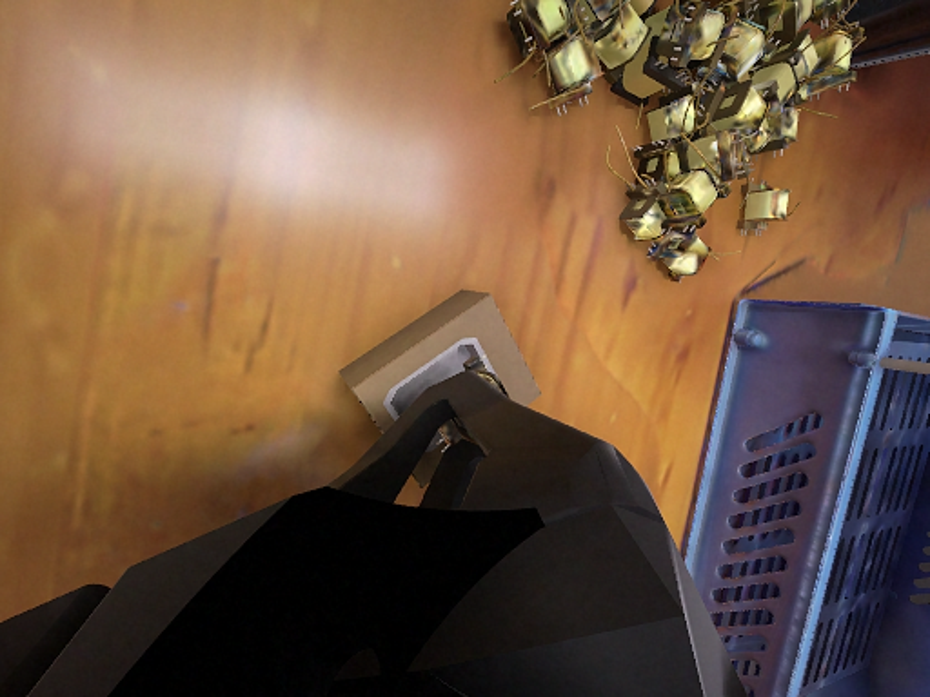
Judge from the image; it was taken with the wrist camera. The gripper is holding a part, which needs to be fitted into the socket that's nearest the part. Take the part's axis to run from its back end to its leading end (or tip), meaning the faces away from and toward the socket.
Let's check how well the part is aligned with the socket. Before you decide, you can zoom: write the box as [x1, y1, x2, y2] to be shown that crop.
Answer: [320, 290, 530, 500]
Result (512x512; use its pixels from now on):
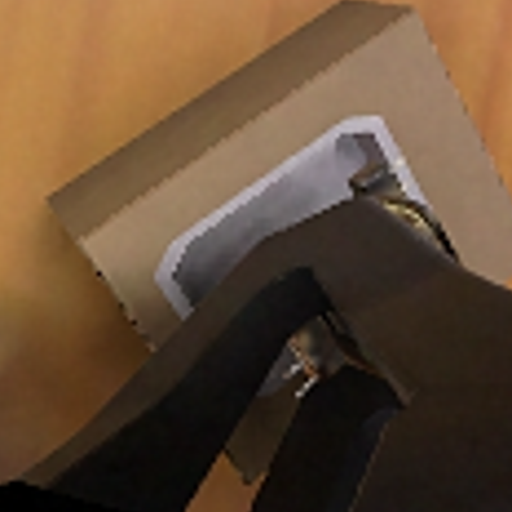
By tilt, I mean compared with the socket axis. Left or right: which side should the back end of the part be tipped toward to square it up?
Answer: Left
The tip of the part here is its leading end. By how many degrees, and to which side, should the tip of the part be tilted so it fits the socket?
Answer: 8° to the right
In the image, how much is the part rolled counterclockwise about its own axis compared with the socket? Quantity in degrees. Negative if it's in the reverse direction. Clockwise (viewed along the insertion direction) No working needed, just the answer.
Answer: 1
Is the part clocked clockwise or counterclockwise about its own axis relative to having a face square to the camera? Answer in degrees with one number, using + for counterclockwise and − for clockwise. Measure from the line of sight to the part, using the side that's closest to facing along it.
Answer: -35
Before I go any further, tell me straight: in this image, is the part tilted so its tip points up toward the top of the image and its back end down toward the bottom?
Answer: No
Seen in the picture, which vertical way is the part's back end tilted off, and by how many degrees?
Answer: Up, 5°
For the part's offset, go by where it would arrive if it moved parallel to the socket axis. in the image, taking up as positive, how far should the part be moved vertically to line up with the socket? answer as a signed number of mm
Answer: -2 mm
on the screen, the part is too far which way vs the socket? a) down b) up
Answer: b
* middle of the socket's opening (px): (309, 257)
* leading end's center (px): (342, 272)
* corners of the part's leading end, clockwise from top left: (220, 288), (386, 145), (449, 258), (297, 403)
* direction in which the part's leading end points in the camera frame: [-0.54, -0.07, 0.84]
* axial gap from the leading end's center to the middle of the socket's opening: 14 mm
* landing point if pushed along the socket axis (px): (298, 241)
